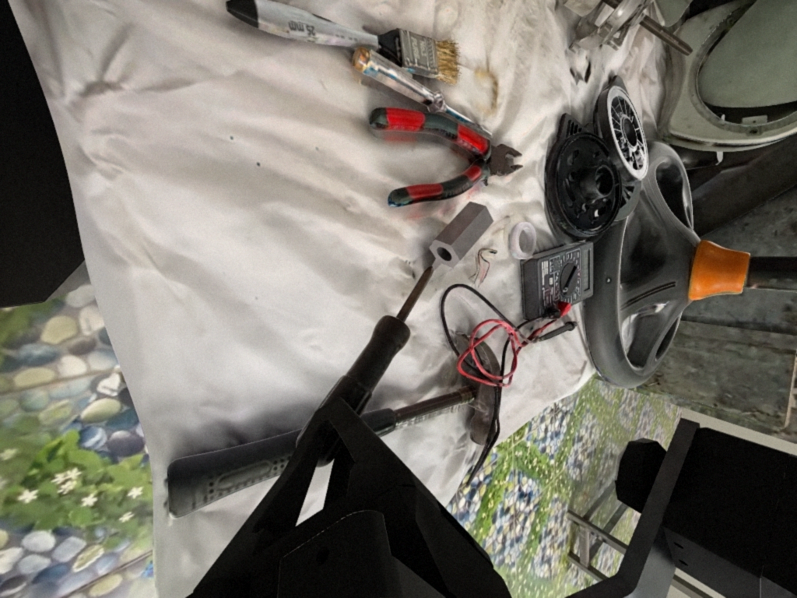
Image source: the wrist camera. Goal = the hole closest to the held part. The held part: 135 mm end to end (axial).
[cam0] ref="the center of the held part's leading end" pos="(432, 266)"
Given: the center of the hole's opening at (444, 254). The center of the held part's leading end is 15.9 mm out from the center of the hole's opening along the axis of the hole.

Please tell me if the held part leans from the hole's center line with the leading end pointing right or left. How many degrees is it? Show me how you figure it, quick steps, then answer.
Leading end at (432, 266)
50 mm back along its center line: (395, 323)
If it were straight, that would be at (384, 319)
The difference has a component of 10.5 px right
At about 1.66 px/mm, that's 10.5 / 1.66 = 6.3 mm
Its back end leans asin(6.3 / 50) = 7° that way, so its leading end points left
So: Left, 7 degrees

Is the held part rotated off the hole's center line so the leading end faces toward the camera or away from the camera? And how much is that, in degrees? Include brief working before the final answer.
If it were straight, the held part would be seen about 60° from end-on
It's seen about 52° from end-on
Its back end leans 60 - 52 = 8° toward the camera, so its leading end points away from the camera
So: Away, 8 degrees

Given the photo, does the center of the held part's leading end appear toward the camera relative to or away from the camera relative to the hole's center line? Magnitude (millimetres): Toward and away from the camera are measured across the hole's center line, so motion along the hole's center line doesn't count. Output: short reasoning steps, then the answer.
Leading end at (432, 266), hole at (444, 254)
Gap along the axis ≈ 15.9 mm
Pushed straight in, it lands at (445, 251)
Its miss has a component of 3.1 px toward the camera
Scale that way ≈ 0.81 px/mm
Offset = 3.1 / 0.81 = 3.8 mm
So: Toward, 3.8 mm

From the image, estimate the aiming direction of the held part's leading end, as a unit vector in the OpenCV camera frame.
[0.48, -0.72, 0.49]

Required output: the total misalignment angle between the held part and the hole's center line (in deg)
11 degrees
